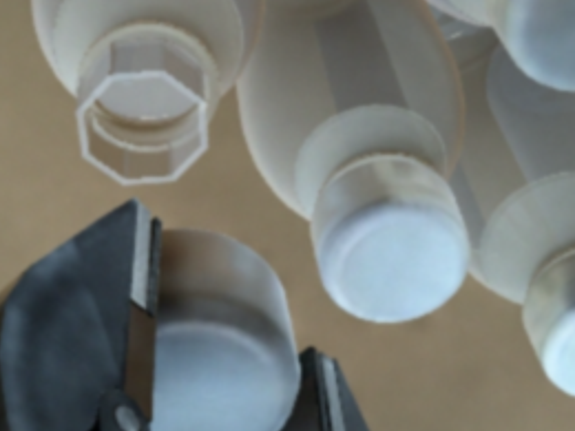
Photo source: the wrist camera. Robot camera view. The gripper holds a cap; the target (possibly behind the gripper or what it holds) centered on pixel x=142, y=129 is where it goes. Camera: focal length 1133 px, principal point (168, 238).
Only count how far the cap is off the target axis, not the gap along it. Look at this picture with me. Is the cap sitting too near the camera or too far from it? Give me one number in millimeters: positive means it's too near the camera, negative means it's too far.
+3 mm
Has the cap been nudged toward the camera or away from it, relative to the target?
Toward it
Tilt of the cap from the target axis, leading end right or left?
left
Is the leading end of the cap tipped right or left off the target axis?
left
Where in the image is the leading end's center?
(178, 316)
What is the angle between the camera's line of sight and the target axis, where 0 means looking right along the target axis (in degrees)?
30
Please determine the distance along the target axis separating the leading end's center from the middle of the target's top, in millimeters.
62
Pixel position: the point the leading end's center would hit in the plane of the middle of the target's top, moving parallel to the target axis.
(172, 115)
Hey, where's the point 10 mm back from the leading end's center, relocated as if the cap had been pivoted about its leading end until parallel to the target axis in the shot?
(180, 361)
